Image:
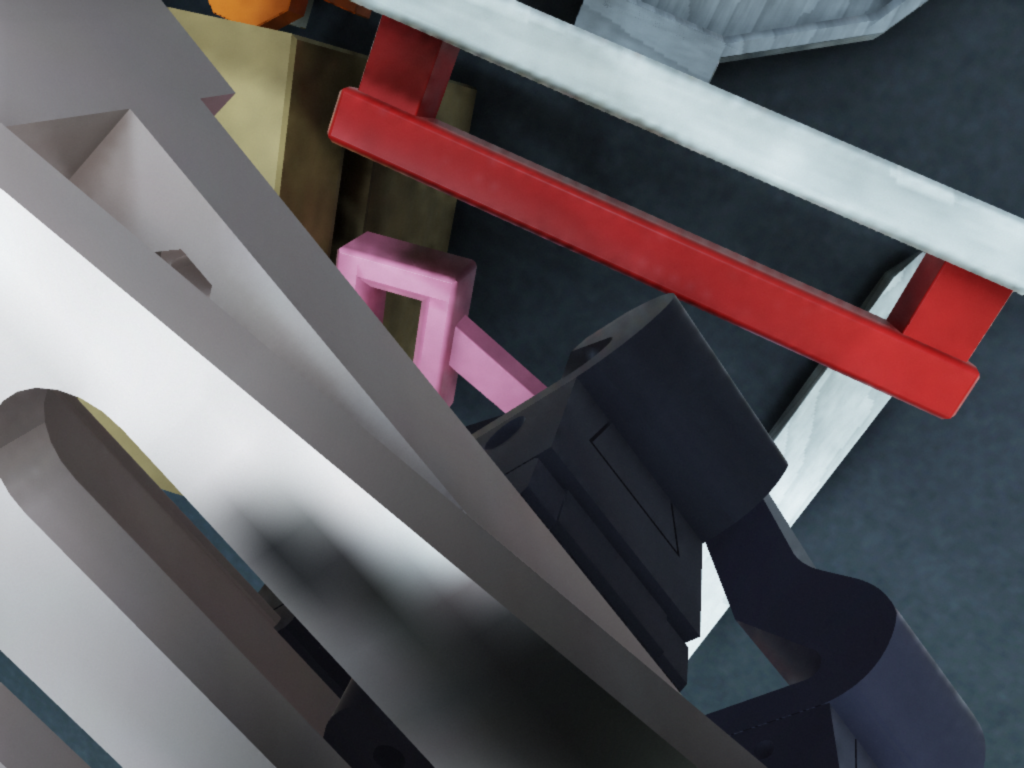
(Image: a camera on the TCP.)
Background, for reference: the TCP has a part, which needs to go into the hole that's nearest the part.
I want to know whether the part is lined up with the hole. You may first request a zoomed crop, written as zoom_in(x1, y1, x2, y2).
zoom_in(100, 0, 730, 630)
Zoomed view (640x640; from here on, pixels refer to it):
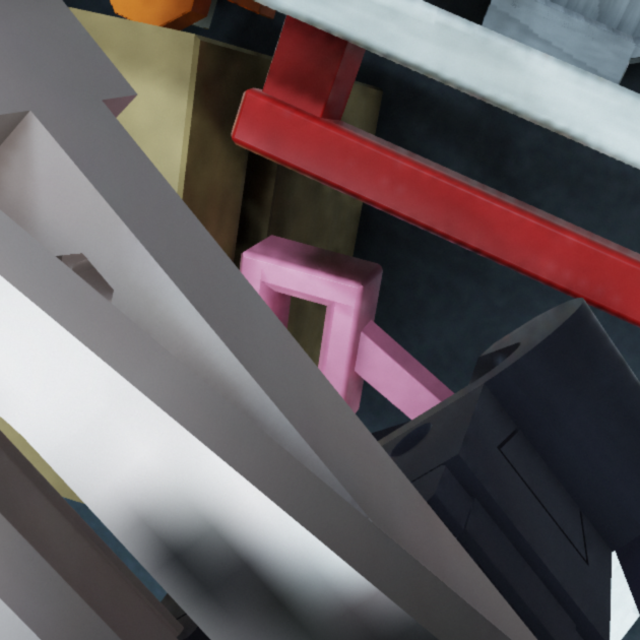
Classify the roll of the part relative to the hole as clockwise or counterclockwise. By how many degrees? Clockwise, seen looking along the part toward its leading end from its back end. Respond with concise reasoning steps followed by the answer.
Across its leading end, its midline runs from (240,392) to (254,240)
Matched to the hole, that would run from (234,396) to (260,238)
So it's rolled about 9° counterclockwise
Final answer: 9° counterclockwise
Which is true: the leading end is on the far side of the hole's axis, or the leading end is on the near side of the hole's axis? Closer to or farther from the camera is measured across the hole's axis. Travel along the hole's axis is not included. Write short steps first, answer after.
Leading end at (246,319), hole at (252,236)
Gap along the axis ≈ 1.7 mm
Pushed straight in, it lands at (238,317)
Its miss has a component of 5.2 px to the far side
Scale that way ≈ 2.2 px/mm
Offset = 5.2 / 2.2 = 2.4 mm
Final answer: Far side
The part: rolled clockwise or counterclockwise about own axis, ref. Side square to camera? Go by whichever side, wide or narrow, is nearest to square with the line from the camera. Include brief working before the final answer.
Across its leading end, its midline runs from (240,392) to (254,240)
Square to the camera, that would run from (224,399) to (269,239)
So it's rolled about 26° counterclockwise
Final answer: Counterclockwise
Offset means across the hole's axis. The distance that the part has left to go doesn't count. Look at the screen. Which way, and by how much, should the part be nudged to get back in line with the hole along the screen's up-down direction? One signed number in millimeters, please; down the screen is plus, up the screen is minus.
-14.5 mm
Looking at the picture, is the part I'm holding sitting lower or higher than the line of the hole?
lower
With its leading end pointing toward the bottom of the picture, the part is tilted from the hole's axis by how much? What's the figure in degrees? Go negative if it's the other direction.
-1
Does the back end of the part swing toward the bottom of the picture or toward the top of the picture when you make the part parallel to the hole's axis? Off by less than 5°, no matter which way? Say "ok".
ok
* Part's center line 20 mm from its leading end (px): (351,349)
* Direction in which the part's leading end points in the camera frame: [-0.95, -0.28, 0.14]
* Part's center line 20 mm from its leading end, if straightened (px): (351,348)
